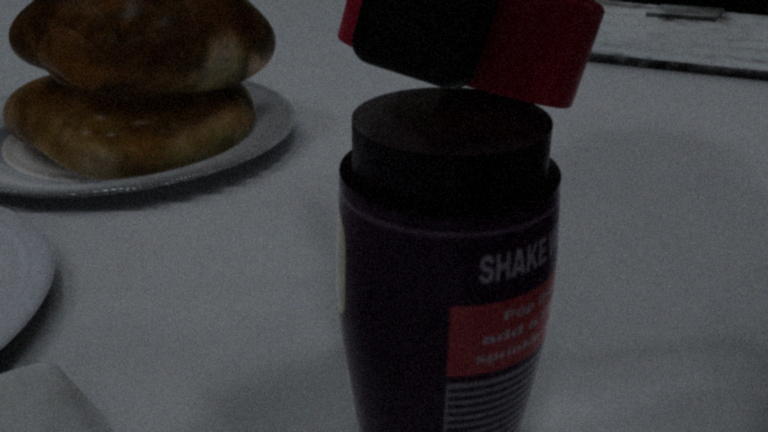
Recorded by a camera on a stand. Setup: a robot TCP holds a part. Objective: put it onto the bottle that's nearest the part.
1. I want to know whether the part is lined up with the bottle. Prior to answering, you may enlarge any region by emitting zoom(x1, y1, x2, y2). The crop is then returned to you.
zoom(300, 0, 710, 410)
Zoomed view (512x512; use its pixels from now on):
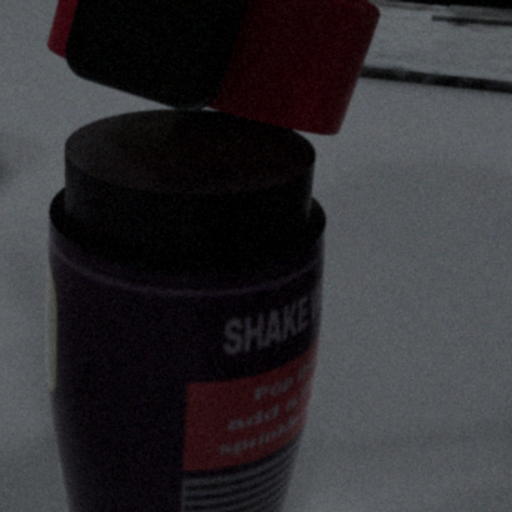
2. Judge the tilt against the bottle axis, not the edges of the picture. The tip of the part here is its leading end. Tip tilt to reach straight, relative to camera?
12° away from the camera.
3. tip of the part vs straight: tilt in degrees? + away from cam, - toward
-12°
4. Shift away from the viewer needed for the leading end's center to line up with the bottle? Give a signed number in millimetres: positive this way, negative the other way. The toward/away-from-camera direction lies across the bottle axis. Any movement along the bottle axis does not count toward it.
0.0
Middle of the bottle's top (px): (189, 146)
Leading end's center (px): (192, 89)
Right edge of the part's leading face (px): (337, 132)
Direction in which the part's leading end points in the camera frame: [-0.27, 0.92, 0.27]
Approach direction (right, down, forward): [0.00, 0.89, 0.45]
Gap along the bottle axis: 10.0 mm
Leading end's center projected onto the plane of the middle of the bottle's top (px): (189, 146)
